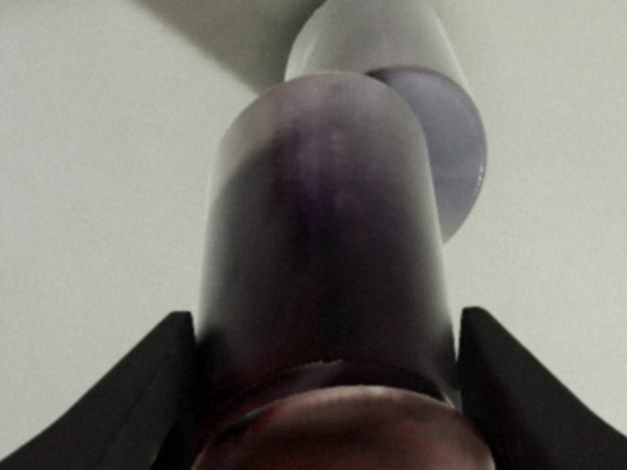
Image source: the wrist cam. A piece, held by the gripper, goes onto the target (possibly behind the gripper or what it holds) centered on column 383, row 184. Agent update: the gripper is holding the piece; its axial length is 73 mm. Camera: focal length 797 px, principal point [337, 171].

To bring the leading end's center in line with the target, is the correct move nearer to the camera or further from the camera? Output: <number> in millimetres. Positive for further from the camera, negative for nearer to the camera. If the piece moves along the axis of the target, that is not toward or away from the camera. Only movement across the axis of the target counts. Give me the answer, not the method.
+4.0
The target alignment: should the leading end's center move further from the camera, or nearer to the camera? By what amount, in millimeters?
4.0 mm further
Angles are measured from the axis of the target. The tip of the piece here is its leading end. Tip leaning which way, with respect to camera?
Toward the camera.
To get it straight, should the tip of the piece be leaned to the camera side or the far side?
Lean it 5° to the far side.
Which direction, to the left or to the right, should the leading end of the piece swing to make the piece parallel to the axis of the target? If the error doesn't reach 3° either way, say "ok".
ok
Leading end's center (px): [316, 185]
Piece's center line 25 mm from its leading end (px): [319, 280]
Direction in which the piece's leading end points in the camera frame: [-0.04, -0.60, 0.80]
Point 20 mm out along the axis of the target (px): [394, 247]
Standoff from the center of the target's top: 4.1 mm
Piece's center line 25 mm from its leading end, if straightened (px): [320, 270]
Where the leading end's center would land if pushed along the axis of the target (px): [316, 173]
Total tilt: 5°
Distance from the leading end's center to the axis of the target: 13.2 mm
